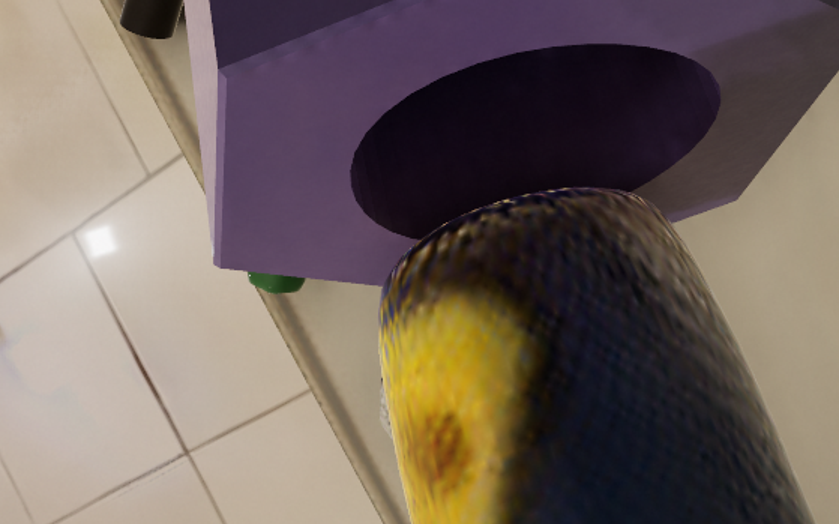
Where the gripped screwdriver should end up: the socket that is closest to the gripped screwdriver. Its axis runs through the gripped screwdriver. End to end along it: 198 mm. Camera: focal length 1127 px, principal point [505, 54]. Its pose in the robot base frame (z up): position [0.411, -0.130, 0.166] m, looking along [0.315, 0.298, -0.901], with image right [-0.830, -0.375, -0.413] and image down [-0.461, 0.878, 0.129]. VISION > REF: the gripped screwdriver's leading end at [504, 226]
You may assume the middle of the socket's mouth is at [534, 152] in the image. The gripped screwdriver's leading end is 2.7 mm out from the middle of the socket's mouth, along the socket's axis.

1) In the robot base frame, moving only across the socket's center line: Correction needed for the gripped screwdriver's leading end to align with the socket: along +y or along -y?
-y
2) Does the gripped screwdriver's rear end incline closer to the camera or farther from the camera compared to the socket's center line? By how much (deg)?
Farther, 6°
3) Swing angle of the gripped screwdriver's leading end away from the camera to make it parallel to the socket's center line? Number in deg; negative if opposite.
6
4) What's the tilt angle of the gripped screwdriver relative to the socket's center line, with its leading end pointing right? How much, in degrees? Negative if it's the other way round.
-4
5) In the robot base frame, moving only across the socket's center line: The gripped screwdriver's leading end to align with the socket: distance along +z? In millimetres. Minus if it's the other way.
3.5
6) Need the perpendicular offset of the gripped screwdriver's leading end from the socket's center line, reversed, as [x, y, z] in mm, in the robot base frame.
[-2.3, -7.4, 3.5]
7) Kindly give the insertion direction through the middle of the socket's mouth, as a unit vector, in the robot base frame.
[0.74, -0.46, -0.48]
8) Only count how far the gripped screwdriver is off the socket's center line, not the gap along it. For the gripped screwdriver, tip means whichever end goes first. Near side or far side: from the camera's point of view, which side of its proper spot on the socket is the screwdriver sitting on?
Far side
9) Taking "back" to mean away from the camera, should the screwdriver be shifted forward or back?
forward
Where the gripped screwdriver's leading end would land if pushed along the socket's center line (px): [497, 200]
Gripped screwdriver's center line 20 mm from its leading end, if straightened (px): [563, 447]
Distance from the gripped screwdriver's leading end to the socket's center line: 8.5 mm
